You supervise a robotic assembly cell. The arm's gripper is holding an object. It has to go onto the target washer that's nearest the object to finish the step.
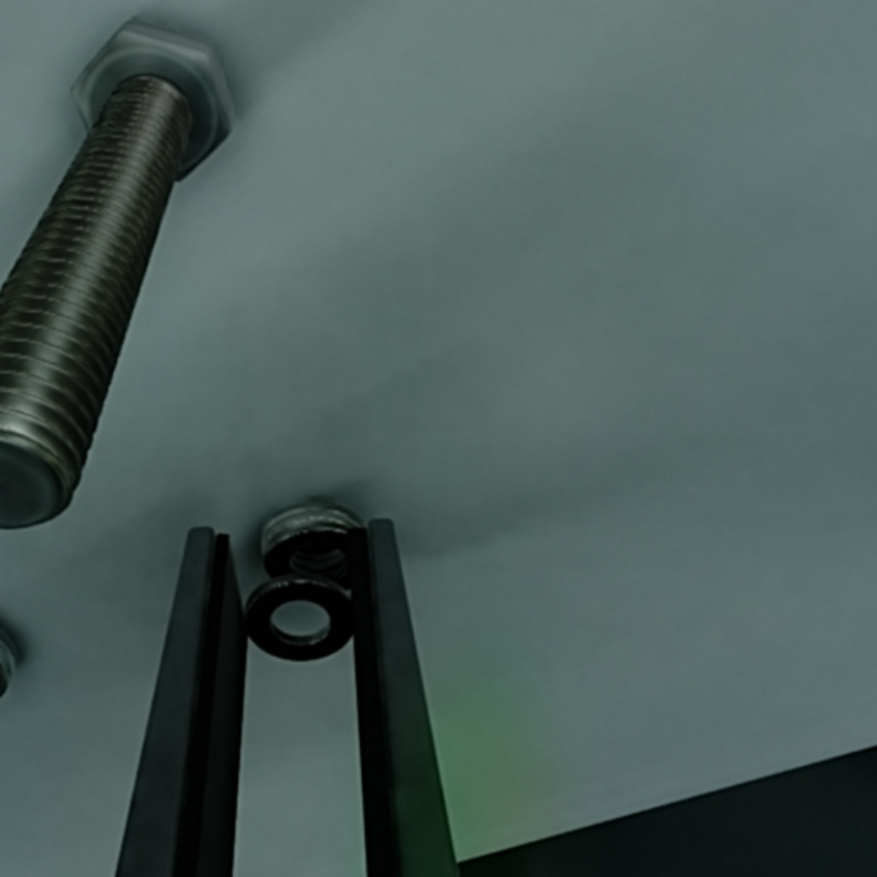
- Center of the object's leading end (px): (300, 613)
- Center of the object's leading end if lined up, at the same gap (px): (318, 590)
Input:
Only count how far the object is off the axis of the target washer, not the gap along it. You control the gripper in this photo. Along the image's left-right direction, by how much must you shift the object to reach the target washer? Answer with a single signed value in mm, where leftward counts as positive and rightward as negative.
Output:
-3 mm
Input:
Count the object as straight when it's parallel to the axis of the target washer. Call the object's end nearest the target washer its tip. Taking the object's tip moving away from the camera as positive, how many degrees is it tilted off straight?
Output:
10°
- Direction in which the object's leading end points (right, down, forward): [0.01, -0.44, 0.90]
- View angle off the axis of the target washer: 55°
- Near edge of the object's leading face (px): (300, 572)
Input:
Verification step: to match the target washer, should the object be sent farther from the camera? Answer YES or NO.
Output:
NO
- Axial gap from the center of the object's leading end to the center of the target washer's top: 5 mm
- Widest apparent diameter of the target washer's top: 112 px
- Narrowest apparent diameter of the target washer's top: 68 px
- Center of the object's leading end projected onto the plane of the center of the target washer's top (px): (300, 588)
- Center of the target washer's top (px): (318, 564)
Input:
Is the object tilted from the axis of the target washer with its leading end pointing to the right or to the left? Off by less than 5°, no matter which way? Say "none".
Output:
none
